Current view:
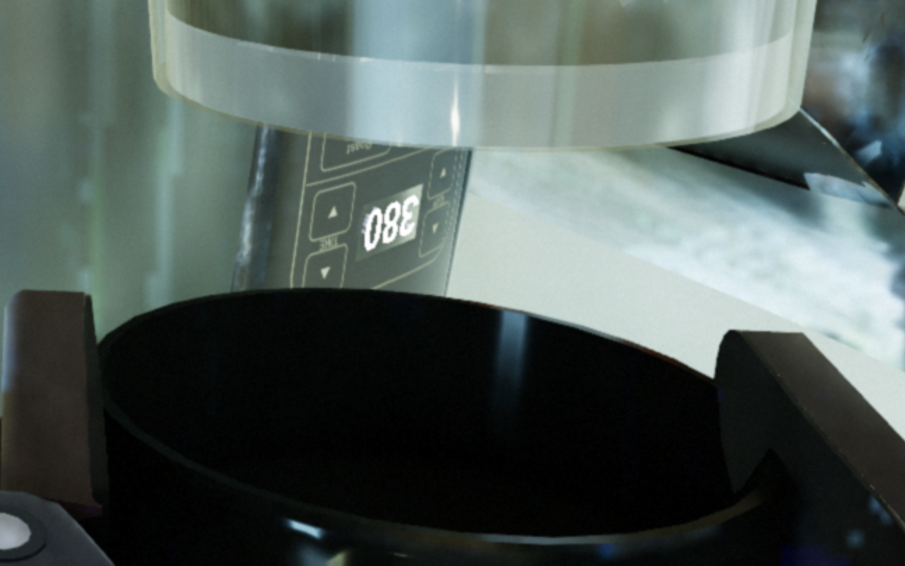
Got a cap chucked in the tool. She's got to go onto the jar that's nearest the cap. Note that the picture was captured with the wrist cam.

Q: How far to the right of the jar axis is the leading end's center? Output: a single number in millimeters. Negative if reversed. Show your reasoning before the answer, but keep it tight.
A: Leading end at (425, 394), jar at (466, 79)
Gap along the axis ≈ 25.3 mm
Pushed straight on, it lands at (435, 81)
Its miss has a component of 31.3 px left
Scale that way ≈ 13.21 px/mm
Offset = 31.3 / 13.21 = 2.4 mm
So: -2.4
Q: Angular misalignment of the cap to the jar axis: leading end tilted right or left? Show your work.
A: Leading end at (425, 394)
10 mm back along its center line: (413, 512)
If it were straight, that would be at (422, 513)
The difference has a component of 8.5 px left
At about 12.75 px/mm, that's 8.5 / 12.75 = 0.7 mm
Its back end leans asin(0.7 / 10) = 4° that way, so its leading end points right
So: right
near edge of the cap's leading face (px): (418, 536)
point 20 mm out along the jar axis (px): (458, 327)
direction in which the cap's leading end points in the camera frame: [0.06, -0.98, -0.17]
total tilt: 4 deg
